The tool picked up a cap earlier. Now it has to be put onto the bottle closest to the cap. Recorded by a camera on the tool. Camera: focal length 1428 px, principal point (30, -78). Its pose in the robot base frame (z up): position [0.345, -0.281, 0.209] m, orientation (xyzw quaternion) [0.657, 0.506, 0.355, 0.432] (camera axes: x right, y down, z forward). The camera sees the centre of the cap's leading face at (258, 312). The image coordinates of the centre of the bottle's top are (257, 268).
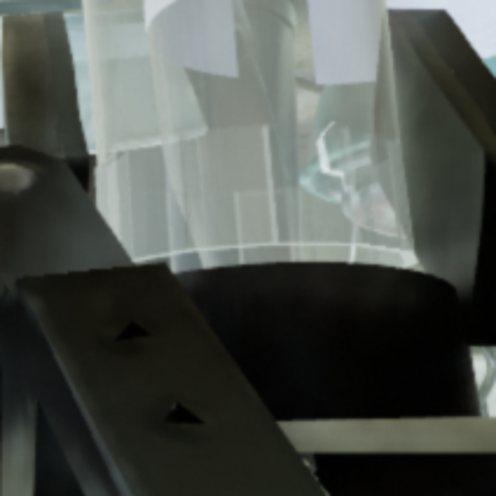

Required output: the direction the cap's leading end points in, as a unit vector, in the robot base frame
[0.10, -0.02, -0.99]
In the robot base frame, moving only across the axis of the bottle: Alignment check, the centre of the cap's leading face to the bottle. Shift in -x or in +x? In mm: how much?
10.8 mm +x
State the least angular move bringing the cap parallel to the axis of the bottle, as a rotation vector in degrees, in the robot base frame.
[1, 6, 0]
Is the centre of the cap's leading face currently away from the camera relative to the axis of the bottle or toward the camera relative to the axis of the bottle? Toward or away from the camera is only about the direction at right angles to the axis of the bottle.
toward
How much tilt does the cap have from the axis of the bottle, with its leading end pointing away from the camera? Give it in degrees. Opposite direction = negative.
+6
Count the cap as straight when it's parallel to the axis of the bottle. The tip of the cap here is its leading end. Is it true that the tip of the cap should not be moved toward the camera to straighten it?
No
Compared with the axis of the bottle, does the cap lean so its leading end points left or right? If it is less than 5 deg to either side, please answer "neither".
neither
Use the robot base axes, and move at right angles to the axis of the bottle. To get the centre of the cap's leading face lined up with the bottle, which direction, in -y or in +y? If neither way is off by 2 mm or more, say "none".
none
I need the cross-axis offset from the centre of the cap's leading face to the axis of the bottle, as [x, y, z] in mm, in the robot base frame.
[10.8, -0.6, 0.0]
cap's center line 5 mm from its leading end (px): (263, 361)
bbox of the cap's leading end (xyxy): [64, 261, 458, 352]
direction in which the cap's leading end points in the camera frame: [-0.03, -0.88, 0.47]
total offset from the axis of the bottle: 10.8 mm
